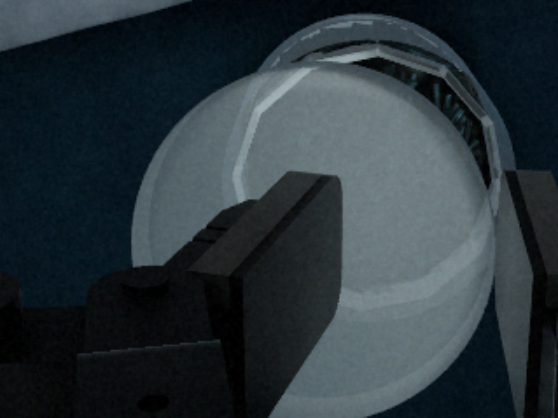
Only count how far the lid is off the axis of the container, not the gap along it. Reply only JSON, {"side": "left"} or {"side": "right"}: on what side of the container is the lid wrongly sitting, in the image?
{"side": "left"}
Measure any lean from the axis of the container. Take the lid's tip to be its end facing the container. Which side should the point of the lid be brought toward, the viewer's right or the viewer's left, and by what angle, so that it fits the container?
The viewer's left, 4°
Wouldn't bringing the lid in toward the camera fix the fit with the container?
Yes
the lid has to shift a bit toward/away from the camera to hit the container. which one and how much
toward, 1.6 mm
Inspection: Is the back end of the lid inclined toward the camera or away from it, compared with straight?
The back end is inclined 7° toward the camera.
